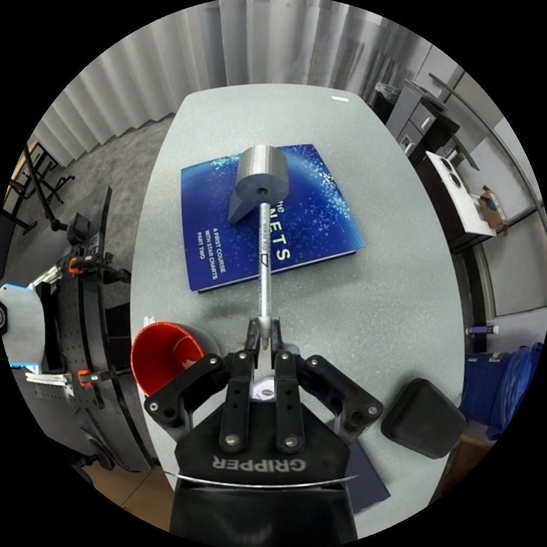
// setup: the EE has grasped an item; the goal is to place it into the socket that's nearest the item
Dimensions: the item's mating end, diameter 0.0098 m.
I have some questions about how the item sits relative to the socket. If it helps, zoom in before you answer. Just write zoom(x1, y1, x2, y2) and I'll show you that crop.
zoom(200, 150, 300, 250)
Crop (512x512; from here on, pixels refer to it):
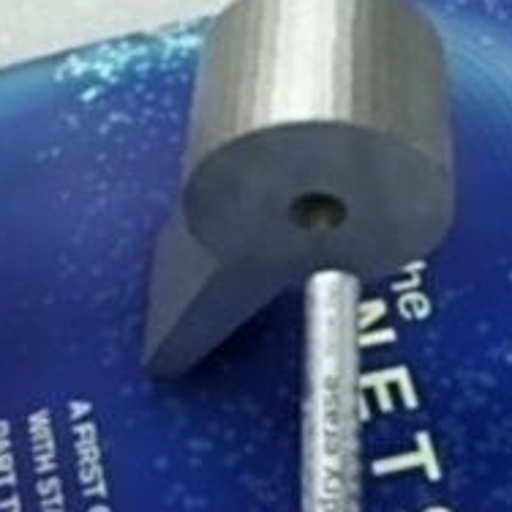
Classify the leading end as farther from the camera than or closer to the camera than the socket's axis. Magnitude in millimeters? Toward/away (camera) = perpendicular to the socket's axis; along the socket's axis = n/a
closer, 3.4 mm
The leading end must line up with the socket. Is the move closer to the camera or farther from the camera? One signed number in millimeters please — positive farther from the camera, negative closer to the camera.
3.4
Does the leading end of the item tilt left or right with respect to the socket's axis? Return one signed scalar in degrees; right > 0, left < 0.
-1
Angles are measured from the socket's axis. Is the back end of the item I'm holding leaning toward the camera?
No.
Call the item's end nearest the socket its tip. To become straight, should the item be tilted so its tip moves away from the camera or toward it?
It should be tilted so its tip moves away from the camera.
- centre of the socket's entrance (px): (317, 212)
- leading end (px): (332, 282)
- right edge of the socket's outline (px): (348, 212)
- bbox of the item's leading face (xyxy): [305, 269, 360, 294]
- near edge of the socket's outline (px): (317, 192)
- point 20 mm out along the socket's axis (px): (314, 297)
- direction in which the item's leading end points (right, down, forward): [-0.01, -0.99, 0.11]
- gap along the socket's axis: 18.8 mm
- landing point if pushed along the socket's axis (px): (334, 201)
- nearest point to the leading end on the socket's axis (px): (314, 292)
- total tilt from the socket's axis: 8°
